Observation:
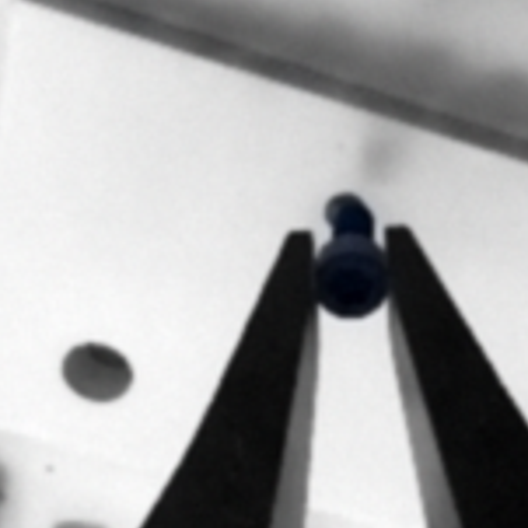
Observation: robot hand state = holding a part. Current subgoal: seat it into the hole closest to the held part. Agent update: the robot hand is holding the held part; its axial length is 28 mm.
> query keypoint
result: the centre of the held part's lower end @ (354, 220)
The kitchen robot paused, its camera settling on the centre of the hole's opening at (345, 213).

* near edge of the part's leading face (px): (354, 201)
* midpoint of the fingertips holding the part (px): (342, 245)
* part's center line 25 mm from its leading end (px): (351, 277)
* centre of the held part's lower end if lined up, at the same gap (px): (345, 229)
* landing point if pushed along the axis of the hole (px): (354, 205)
